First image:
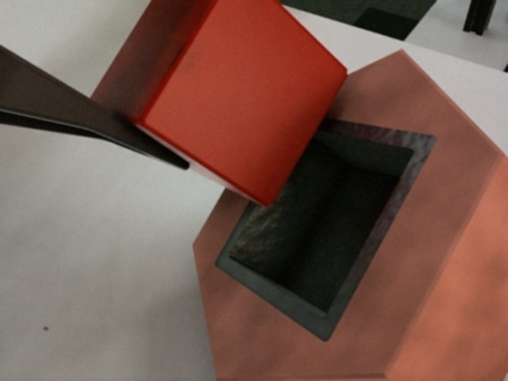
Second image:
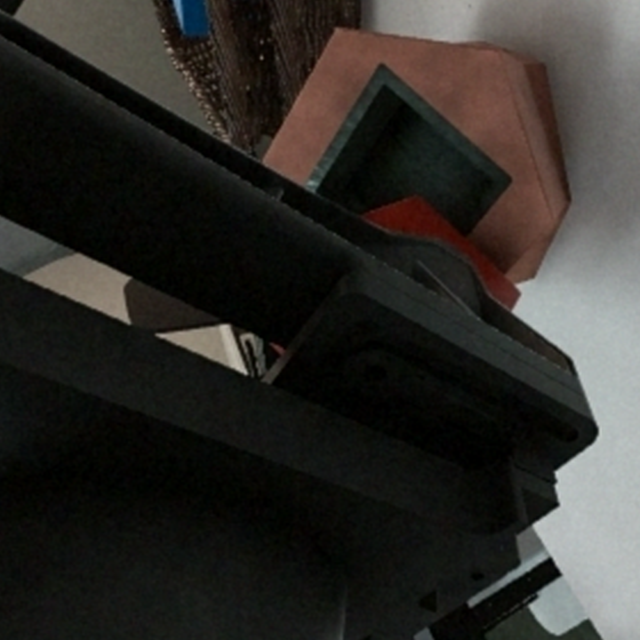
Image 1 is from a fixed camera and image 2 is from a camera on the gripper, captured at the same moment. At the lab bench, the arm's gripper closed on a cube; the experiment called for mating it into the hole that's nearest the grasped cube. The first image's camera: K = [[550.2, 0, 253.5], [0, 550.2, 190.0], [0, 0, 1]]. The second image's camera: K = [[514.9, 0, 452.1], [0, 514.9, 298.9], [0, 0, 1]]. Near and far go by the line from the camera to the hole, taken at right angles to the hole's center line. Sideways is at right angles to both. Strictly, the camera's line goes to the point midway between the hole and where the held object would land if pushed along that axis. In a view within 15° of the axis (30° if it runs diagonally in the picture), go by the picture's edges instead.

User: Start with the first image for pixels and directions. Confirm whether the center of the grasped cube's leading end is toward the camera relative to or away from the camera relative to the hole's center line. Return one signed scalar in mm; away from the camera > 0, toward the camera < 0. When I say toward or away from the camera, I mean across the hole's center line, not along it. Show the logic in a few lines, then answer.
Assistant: The first image: leading end at [268, 128], hole at [310, 209]
The second image: leading end at [428, 290], hole at [398, 188]
Let g be the gap along the axis, d the offset away from the first image's camera, and s the offset downward in the first image
s ≈ -12.9 mm
In the first image it looks 27.7 mm out along the axis: 0.77 g + 0.64 d + 0.03 s = 27.7
In the second image it looks 38.1 mm across the axis (down is positive): 0.92 d - 0.4 s = 38.1
Solving: g = 6.7 mm, d = 35.8 mm
Answer: +35.8
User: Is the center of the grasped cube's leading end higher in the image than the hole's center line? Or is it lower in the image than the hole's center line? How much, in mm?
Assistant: higher, 12.9 mm
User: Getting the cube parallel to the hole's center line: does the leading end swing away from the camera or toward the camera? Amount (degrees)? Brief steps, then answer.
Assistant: Leading end at [268, 128]
50 mm back along its center line: [153, 39]
If it were straight, that would be at [152, 40]
The difference has a component of 0.1 px toward the camera
At about 1.05 px/mm, that's 0.1 / 1.05 = 0.1 mm
Its back end leans asin(0.1 / 50) = 0° that way
Answer: 0°
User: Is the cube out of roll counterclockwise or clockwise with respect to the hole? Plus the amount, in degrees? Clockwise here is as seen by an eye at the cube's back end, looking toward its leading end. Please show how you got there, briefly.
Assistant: Across its leading end, its midline runs from [231, 190] to [304, 67]
Matched to the hole, that would run from [231, 190] to [303, 67]
So it's rolled about 1° clockwise
Answer: clockwise, 1°
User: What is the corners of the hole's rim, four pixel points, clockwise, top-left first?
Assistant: [301, 126], [415, 149], [323, 318], [227, 256]
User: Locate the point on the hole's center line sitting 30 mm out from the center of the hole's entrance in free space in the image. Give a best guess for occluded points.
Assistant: [239, 160]
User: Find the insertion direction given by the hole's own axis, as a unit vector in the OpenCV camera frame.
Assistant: [0.69, 0.45, 0.56]
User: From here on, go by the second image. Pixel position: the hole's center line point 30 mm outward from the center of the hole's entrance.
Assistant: [361, 199]
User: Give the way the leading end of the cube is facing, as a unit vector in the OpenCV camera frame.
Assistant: [0.30, -0.31, 0.90]
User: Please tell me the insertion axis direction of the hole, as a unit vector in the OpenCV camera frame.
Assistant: [0.29, -0.31, 0.91]
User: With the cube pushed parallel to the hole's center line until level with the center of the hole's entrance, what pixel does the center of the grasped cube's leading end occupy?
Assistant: [433, 285]
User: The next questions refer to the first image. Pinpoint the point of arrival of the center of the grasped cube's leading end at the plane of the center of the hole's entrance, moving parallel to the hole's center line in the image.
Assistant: [281, 138]
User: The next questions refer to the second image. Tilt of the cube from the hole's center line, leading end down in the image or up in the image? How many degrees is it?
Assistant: 0°
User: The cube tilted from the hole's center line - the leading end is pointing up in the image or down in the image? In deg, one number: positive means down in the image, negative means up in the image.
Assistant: 0
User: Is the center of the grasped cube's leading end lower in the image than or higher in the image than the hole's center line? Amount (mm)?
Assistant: lower, 37.6 mm
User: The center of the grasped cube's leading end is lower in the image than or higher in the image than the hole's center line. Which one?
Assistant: lower
